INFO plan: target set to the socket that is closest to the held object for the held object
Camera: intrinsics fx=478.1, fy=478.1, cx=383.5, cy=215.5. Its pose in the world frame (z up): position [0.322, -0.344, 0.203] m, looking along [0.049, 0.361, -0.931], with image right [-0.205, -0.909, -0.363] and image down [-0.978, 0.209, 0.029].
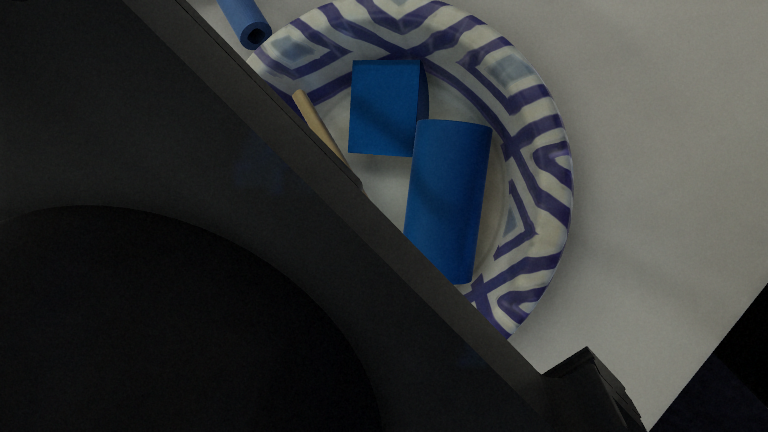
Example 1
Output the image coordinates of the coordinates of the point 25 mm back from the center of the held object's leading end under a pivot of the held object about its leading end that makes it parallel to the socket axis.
(325, 138)
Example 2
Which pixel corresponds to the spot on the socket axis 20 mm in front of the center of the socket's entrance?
(274, 66)
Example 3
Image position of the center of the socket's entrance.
(256, 36)
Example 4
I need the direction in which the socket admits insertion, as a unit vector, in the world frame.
[0.88, 0.42, -0.20]
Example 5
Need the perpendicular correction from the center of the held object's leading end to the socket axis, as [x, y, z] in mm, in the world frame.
[-1.0, 2.3, 0.4]
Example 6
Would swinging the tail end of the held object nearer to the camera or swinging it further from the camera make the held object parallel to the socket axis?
further
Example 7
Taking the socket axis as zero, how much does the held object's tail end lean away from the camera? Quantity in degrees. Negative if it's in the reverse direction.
-4
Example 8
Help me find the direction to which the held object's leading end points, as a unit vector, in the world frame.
[0.86, 0.42, -0.27]
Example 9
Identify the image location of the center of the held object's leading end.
(298, 94)
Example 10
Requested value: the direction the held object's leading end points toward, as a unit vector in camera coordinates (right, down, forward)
[-0.47, -0.76, 0.45]
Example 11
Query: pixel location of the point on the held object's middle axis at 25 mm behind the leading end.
(323, 136)
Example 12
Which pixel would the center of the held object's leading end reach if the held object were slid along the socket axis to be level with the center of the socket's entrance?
(260, 32)
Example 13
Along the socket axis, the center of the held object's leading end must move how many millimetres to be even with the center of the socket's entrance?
39.6 mm
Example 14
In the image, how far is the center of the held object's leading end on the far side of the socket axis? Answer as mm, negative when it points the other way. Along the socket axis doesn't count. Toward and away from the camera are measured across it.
-0.6
